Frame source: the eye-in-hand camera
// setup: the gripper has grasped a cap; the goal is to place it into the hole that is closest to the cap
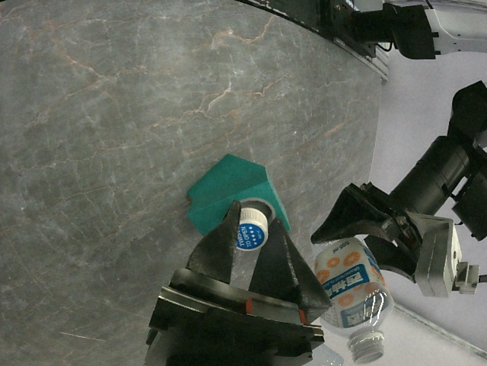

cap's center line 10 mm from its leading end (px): (247,232)
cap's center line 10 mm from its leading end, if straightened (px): (247,232)
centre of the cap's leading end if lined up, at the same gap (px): (253,226)
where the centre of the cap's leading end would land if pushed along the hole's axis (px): (247,215)
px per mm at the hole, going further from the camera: 1.0
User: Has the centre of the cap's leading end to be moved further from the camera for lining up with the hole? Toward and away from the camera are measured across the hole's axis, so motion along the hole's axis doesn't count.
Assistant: yes
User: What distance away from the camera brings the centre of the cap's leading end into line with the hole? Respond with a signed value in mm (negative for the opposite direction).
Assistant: 2.5
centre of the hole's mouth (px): (252,217)
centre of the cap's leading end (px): (247,224)
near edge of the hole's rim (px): (252,200)
